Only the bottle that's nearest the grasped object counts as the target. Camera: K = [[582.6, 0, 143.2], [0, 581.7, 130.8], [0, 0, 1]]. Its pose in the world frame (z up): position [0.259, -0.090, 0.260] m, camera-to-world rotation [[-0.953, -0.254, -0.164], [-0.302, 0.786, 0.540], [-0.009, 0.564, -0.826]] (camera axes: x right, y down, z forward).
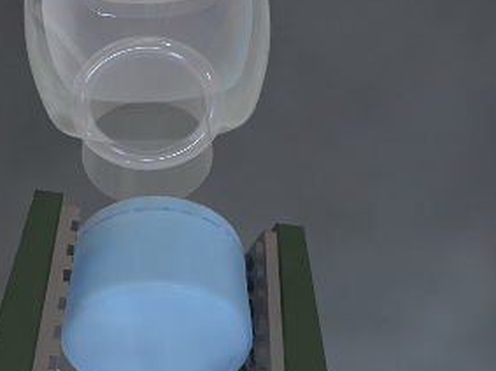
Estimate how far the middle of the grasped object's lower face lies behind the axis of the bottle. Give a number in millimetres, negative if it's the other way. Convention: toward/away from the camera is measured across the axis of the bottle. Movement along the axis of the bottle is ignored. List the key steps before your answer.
Leading end at (156, 257), bottle at (147, 109)
Gap along the axis ≈ 30.3 mm
Pushed straight on, it lands at (155, 158)
Its miss has a component of 49.1 px away from the viewer
Scale that way ≈ 3.72 px/mm
Offset = 49.1 / 3.72 = 13.2 mm
Answer: +13.2
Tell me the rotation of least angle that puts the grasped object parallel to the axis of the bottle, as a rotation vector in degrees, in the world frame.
[3, -1, 0]
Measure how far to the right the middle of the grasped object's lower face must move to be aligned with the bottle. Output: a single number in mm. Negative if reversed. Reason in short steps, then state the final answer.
Leading end at (156, 257), bottle at (147, 109)
Gap along the axis ≈ 30.3 mm
Pushed straight on, it lands at (155, 158)
Its miss has a component of 7.8 px to the right
Scale that way ≈ 4.53 px/mm
Offset = 7.8 / 4.53 = 1.7 mm
Answer: -1.7
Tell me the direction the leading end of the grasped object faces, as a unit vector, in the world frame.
[-0.01, -0.04, -1.00]
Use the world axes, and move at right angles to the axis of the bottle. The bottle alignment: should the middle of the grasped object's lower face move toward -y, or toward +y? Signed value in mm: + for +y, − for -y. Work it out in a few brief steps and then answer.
Move to the right ≈ -1.7 mm, along [-0.95, -0.31, 0.00]
Move away from the viewer ≈ -13.2 mm, along [-0.31, 0.95, 0.00]
y: -1.7 × -0.31 + -13.2 × 0.95 = -12.0 mm
Answer: -12.0
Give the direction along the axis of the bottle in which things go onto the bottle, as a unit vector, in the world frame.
[0.00, 0.00, -1.00]
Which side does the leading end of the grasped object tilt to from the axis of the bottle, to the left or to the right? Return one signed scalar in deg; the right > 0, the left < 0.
+1
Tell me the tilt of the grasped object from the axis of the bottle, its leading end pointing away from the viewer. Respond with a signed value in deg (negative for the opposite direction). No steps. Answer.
-2
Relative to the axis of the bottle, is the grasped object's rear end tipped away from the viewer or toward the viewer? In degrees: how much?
2° away
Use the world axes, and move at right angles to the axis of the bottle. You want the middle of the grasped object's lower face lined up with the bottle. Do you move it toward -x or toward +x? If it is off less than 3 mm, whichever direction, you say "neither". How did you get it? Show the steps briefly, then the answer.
Move to the right ≈ -1.7 mm, along [-0.95, -0.31, 0.00]
Move away from the viewer ≈ -13.2 mm, along [-0.31, 0.95, 0.00]
x: -1.7 × -0.95 + -13.2 × -0.31 = 5.7 mm
Answer: +x
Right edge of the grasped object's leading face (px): (242, 258)
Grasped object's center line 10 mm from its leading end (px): (156, 302)
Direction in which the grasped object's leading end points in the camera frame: [0.03, -0.60, 0.80]
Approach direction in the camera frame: [0.01, -0.56, 0.83]
